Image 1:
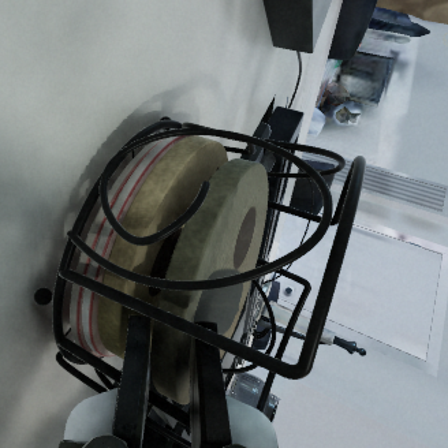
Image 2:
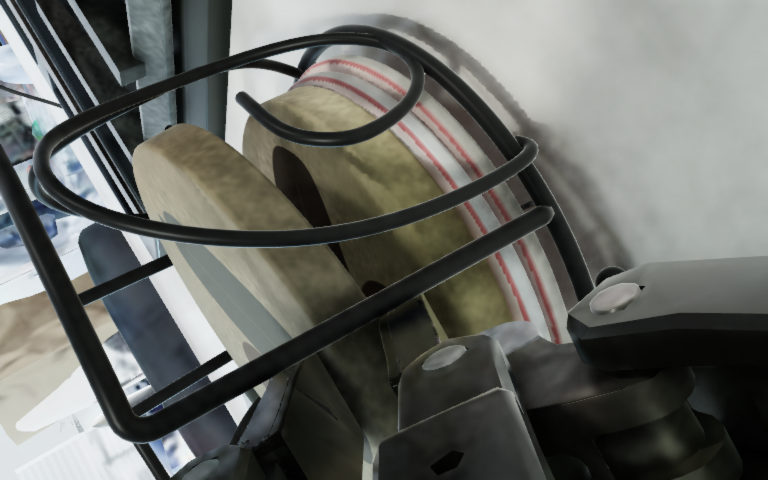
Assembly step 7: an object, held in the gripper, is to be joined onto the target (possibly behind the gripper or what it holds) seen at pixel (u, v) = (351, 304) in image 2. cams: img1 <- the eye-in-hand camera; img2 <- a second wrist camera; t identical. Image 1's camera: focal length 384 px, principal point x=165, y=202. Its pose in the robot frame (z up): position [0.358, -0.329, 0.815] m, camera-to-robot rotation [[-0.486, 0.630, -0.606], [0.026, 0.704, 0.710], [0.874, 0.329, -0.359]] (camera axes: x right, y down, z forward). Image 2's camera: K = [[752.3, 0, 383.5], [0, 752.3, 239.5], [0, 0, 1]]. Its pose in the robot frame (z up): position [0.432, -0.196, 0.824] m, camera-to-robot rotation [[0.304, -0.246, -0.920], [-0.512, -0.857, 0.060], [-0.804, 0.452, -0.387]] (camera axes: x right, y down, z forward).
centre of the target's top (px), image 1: x=184, y=252
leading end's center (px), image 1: x=209, y=273
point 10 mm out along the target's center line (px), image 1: x=205, y=261
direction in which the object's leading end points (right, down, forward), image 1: [-0.88, -0.25, 0.41]
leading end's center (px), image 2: x=299, y=323
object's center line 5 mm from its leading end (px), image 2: x=280, y=336
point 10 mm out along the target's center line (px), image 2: x=315, y=326
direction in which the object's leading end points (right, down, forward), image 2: [0.76, -0.53, 0.37]
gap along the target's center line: 13.8 mm
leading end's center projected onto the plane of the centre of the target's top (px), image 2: x=350, y=293
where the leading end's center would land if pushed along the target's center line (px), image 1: x=180, y=261

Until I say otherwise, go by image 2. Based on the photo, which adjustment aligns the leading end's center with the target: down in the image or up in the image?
down

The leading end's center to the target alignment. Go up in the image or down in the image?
down

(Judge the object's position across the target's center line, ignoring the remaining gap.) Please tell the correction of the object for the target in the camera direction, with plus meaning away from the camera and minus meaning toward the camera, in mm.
+3.4 mm

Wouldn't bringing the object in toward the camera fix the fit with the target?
No

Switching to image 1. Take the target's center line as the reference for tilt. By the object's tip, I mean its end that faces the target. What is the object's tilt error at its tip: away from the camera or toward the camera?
The tip is off by 4° away from the camera.

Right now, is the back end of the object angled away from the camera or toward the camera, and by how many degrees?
Toward the camera, 4 degrees
